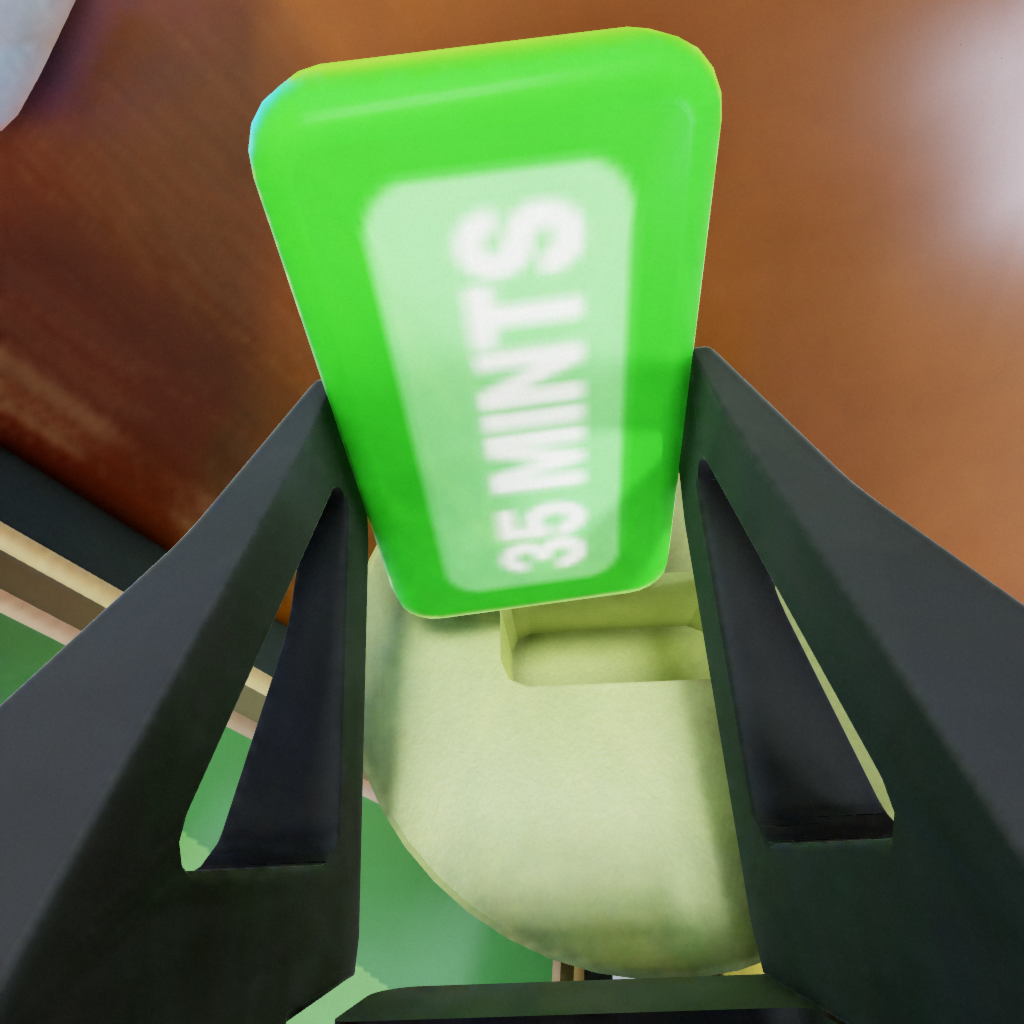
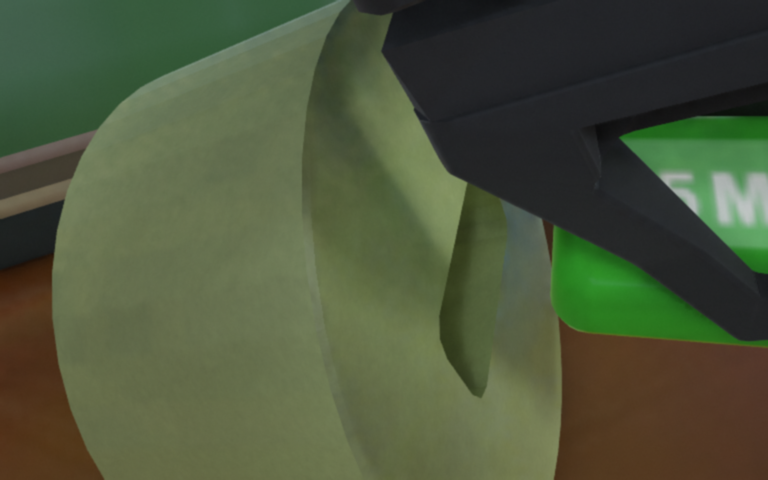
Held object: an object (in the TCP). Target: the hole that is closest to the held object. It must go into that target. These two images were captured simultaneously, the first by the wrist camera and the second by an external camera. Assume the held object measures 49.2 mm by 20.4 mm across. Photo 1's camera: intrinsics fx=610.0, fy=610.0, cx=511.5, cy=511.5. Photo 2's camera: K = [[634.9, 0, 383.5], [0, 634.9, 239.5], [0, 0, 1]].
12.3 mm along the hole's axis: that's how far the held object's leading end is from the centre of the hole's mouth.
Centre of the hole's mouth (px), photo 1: [626, 626]
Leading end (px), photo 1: [530, 574]
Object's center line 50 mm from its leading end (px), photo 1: [504, 327]
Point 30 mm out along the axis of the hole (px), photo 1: [644, 566]
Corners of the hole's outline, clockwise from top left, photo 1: [499, 581], [744, 568], [768, 676], [501, 687]
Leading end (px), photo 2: [554, 217]
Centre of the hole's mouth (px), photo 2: [478, 269]
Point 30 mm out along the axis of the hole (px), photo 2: [634, 243]
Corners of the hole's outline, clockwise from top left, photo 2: [474, 148], [509, 219], [483, 410], [434, 340]
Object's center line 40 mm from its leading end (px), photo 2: [758, 225]
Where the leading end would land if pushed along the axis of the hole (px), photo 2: [500, 228]
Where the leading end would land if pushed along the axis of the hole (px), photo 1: [532, 597]
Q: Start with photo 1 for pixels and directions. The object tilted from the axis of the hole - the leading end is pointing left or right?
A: Right
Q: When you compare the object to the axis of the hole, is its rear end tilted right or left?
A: Left
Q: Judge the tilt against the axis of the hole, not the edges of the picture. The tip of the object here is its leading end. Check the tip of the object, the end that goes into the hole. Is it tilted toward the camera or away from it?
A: Toward the camera
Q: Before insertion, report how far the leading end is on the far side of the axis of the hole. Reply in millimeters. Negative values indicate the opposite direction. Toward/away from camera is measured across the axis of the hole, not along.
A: 4
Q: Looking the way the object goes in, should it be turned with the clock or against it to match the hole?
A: With it
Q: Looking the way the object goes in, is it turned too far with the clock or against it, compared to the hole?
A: Against it
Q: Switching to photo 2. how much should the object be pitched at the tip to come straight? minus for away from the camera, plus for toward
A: -14°
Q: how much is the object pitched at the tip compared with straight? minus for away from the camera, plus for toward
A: +14°
